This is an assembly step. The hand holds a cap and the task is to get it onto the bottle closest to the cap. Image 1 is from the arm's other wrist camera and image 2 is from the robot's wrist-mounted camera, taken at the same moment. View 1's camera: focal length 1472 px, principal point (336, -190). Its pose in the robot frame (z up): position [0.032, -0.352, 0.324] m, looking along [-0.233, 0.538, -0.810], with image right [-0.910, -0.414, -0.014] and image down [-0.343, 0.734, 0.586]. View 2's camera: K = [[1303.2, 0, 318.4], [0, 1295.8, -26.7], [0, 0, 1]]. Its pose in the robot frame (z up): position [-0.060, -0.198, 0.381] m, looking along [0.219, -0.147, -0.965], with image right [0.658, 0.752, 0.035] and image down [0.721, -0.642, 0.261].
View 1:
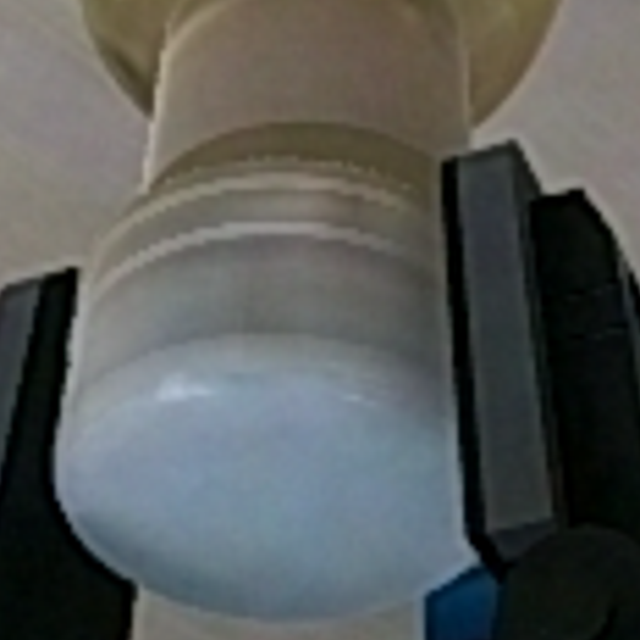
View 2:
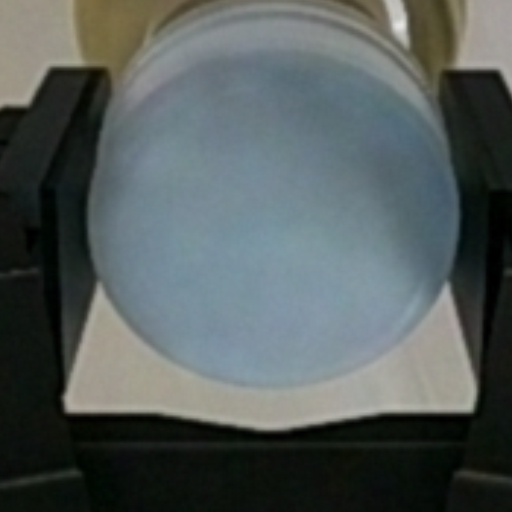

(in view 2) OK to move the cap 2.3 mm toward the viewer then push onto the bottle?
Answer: Yes. It's already straight, so go ahead.

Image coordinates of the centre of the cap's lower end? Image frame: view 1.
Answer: (292, 305)

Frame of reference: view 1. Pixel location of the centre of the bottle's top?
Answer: (308, 239)

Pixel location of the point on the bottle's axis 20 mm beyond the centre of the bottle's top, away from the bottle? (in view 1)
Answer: (301, 420)

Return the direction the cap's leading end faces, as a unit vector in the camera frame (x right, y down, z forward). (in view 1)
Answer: [0.03, -0.57, 0.82]

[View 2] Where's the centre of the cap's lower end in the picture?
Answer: (274, 153)

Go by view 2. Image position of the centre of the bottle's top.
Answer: (271, 107)

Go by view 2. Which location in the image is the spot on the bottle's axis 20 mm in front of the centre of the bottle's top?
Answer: (271, 172)

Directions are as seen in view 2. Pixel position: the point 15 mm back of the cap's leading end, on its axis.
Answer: (274, 211)

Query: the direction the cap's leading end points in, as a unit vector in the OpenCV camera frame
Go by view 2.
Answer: [-0.04, -0.29, 0.96]

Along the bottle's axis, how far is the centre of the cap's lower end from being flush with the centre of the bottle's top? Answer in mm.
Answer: 9.2 mm

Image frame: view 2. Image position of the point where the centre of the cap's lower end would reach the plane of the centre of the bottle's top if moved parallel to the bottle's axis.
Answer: (273, 125)

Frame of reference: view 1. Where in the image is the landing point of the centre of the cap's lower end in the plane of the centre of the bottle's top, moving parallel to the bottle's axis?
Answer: (295, 227)

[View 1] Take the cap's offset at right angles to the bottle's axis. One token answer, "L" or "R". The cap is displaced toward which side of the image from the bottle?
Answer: L

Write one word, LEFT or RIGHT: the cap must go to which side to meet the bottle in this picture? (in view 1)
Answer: RIGHT
